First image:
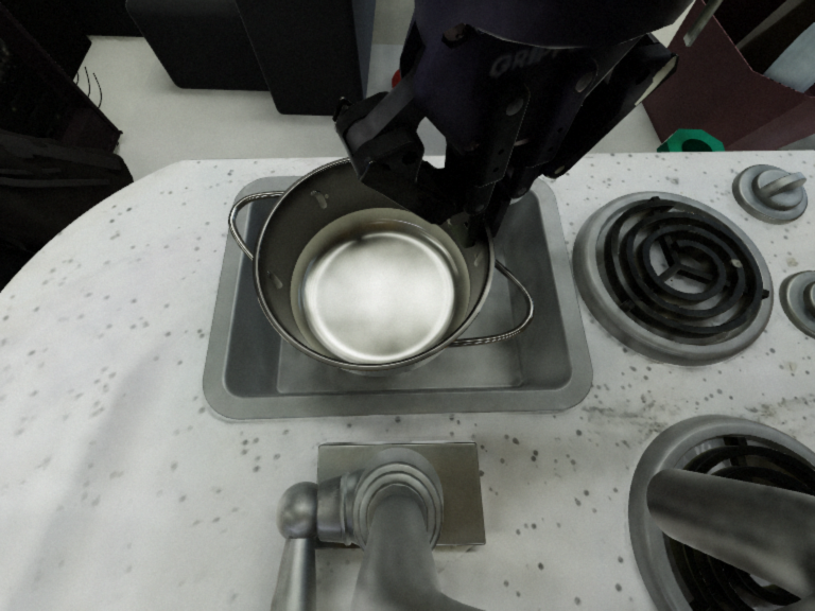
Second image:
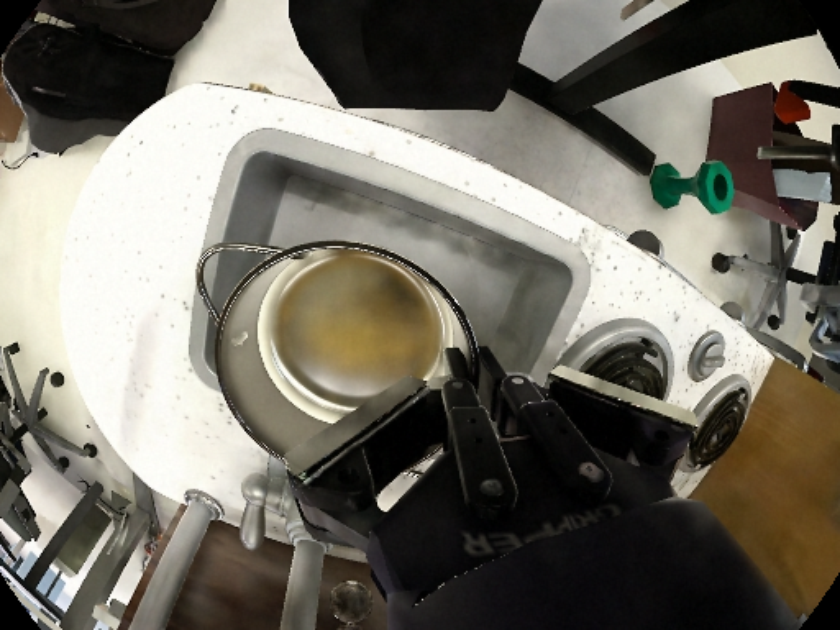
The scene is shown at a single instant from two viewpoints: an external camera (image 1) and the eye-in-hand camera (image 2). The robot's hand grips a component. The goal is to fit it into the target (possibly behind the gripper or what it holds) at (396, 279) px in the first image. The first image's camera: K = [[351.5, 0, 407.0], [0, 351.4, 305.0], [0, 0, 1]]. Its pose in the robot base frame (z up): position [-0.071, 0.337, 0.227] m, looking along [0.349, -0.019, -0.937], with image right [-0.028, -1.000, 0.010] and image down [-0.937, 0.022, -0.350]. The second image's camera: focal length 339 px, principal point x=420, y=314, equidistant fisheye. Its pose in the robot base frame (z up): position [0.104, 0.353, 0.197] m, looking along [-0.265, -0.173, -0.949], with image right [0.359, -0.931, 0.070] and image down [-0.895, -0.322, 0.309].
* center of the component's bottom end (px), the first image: x=382, y=293
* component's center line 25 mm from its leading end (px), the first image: x=380, y=278
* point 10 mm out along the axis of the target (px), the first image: x=396, y=273
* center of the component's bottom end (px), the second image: x=355, y=335
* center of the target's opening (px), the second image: x=377, y=323
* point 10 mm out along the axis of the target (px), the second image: x=376, y=328
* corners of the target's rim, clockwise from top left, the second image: x=248, y=146, x=579, y=271, x=483, y=456, x=201, y=368
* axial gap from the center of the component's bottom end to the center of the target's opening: 0.0030 m
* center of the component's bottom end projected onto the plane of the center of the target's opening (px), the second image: x=356, y=333
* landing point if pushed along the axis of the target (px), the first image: x=382, y=294

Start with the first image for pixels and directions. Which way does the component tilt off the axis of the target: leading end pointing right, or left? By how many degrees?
0°

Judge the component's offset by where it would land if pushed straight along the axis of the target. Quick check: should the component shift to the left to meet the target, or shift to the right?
It should shift to the right.

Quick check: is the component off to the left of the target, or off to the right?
It's off to the left.

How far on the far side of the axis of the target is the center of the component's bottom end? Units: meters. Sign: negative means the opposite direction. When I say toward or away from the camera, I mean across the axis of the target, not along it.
-0.0104

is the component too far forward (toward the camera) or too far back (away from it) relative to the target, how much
too far forward, 10.4 mm
